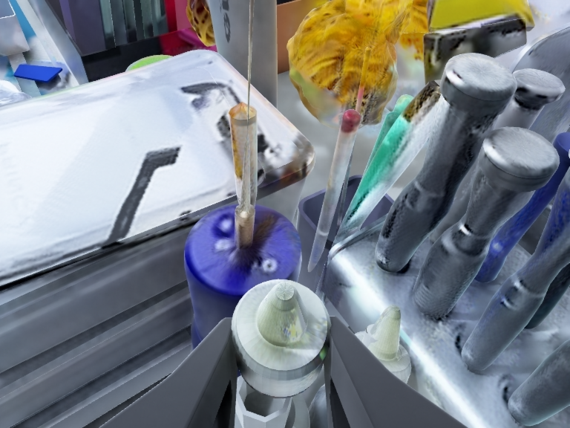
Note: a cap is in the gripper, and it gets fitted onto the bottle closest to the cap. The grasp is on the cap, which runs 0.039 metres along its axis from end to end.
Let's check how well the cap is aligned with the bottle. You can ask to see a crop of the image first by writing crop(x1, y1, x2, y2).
crop(150, 168, 410, 428)
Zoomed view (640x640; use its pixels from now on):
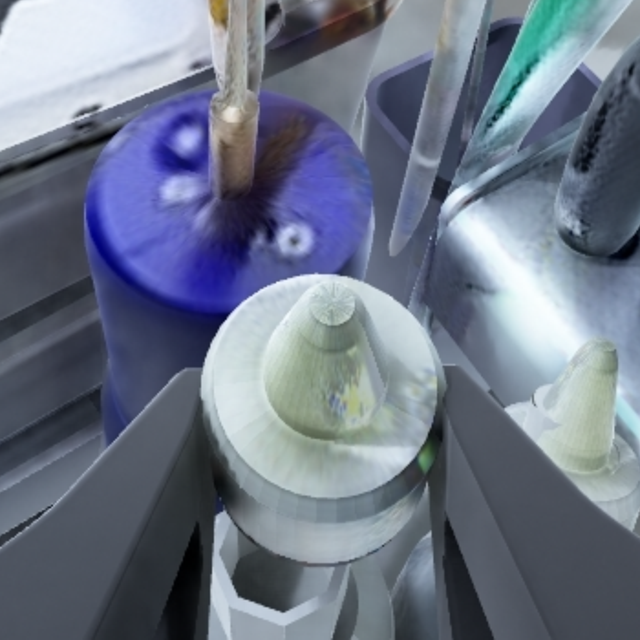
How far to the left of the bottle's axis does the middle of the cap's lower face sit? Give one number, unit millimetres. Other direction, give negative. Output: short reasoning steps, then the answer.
Bottom at (317, 454), bottle at (279, 549)
Gap along the axis ≈ 30.4 mm
Pushed straight on, it lands at (309, 557)
Its miss has a component of 29.7 px to the right
Scale that way ≈ 8.03 px/mm
Offset = 29.7 / 8.03 = 3.7 mm
Answer: -3.7
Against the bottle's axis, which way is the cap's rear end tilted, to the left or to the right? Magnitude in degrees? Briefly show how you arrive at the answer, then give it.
Bottom at (317, 454)
30 mm back along its center line: (320, 343)
If it were straight, that would be at (329, 304)
The difference has a component of 7.1 px to the left
At about 12.04 px/mm, that's 7.1 / 12.04 = 0.6 mm
Its rear end leans asin(0.6 / 30) = 1° that way, so its bottom points to the right
Answer: left, 1 degree
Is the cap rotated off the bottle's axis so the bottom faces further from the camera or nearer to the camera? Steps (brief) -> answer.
If it were straight, the cap would be seen about 24° from end-on
It's seen about 17° from end-on
Its rear end leans 24 - 17 = 7° nearer to the camera, so its bottom points further from the camera
Answer: further
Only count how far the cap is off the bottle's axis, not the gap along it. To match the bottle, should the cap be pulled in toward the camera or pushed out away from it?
Pushed out
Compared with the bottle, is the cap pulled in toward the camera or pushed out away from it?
Pulled in
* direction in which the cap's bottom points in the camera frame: [-0.02, 0.55, 0.83]
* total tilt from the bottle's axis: 7 degrees
